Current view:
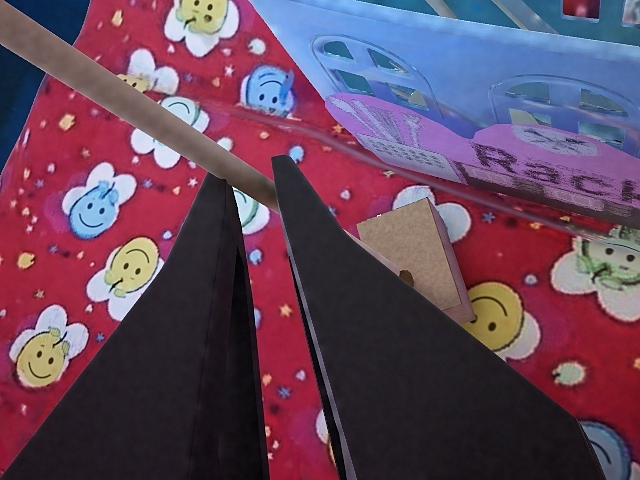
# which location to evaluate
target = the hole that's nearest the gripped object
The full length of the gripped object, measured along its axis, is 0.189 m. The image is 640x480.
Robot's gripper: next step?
Swing the gripped object's tail end 5 degrees up in the image, pivoting on its leading end. Move the gripped object 3.3 mm left and 2.9 mm up in the image. Then push it straight in.

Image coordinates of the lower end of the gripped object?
(392, 272)

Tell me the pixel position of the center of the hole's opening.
(402, 282)

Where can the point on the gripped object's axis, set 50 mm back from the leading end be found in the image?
(340, 239)

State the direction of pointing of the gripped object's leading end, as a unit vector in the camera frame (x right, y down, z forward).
[0.35, 0.21, 0.91]

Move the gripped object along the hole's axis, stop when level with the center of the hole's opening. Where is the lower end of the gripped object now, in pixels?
(411, 289)

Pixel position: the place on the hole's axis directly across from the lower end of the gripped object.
(382, 264)
